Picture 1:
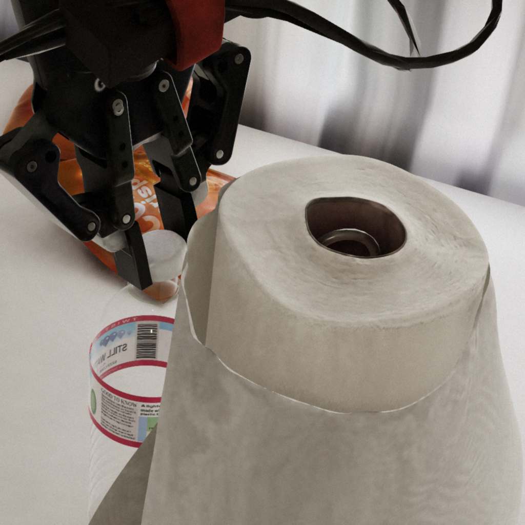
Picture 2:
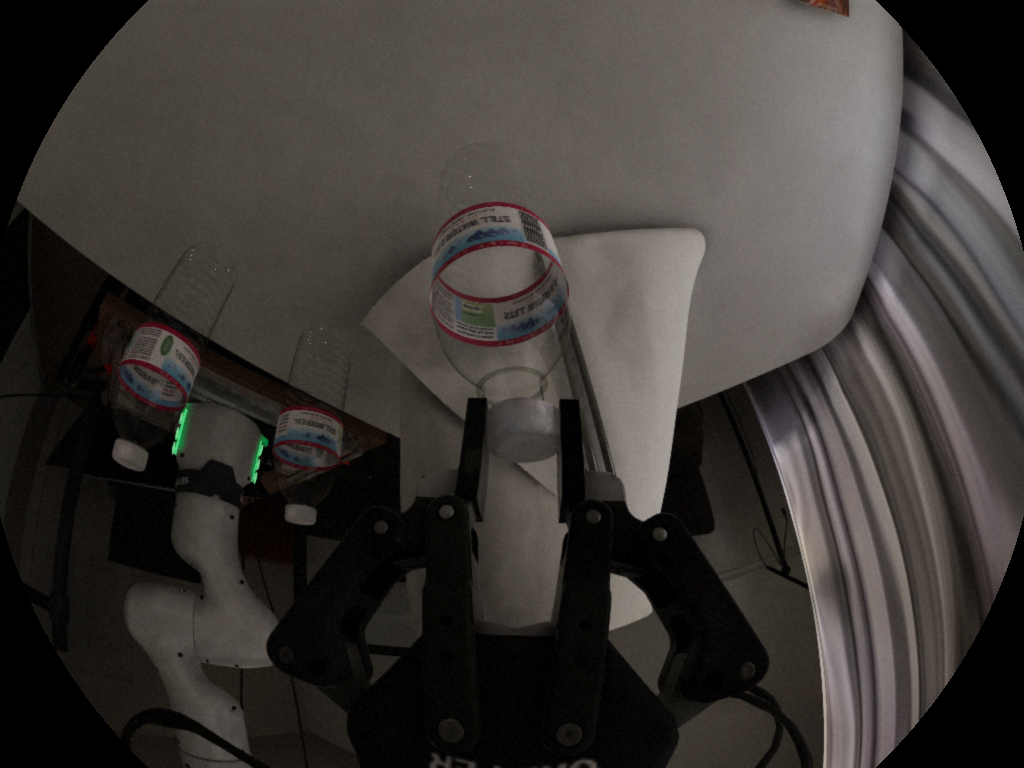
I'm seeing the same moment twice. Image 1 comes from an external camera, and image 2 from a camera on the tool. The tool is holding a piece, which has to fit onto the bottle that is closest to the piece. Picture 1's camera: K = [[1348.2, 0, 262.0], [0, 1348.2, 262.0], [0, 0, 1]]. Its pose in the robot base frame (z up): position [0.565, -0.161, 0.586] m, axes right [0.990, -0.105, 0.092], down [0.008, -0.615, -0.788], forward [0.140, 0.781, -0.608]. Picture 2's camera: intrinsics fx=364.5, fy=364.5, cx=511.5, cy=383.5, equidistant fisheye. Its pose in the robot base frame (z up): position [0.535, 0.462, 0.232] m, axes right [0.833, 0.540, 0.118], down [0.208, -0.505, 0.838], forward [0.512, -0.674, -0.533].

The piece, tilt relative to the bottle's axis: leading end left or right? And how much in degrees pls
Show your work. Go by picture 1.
Leading end at [161, 264]
10 mm back along its center line: [158, 248]
If it were straight, that would be at [161, 248]
The difference has a component of 3.4 px left
At about 2.03 px/mm, that's 3.4 / 2.03 = 1.7 mm
Its rear end leans asin(1.7 / 10) = 10° that way, so its leading end points right
Answer: right, 10°

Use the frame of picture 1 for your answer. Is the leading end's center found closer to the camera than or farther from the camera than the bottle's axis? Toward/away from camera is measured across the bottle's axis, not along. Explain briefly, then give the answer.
Picture 1: leading end at [161, 264], bottle at [155, 269]
Picture 2: leading end at [523, 419], bottle at [515, 412]
Let g be the gap along the axis, d the offset away from picture 1's camera, and s the offset to the right in picture 1
s ≈ 2.4 mm
In picture 1 it looks 2.8 mm out along the axis: 0.79 g + 0.62 d = 2.8
In picture 2 it looks 2.6 mm out along the axis: 0.89 g - 0.35 d + 0.31 s = 2.6
Solving: g = 2.6 mm, d = 1.2 mm
Answer: farther

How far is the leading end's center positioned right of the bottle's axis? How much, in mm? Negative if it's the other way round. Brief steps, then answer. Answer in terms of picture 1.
Leading end at [161, 264], bottle at [155, 269]
Gap along the axis ≈ 2.6 mm
Pushed straight on, it lands at [160, 268]
Its miss has a component of 4.8 px right
Scale that way ≈ 2.01 px/mm
Offset = 4.8 / 2.01 = 2.4 mm
Answer: 2.4
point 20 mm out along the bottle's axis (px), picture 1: [157, 237]
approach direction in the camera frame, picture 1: [-0.09, 0.79, 0.61]
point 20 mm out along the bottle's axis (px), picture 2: [522, 463]
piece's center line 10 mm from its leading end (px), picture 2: [523, 443]
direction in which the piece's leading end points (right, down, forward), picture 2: [0.03, -0.80, 0.61]
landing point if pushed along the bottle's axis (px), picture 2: [522, 412]

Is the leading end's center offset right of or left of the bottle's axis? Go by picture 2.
right

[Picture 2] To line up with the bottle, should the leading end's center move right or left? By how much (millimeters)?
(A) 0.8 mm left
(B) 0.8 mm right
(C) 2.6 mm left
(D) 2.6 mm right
C
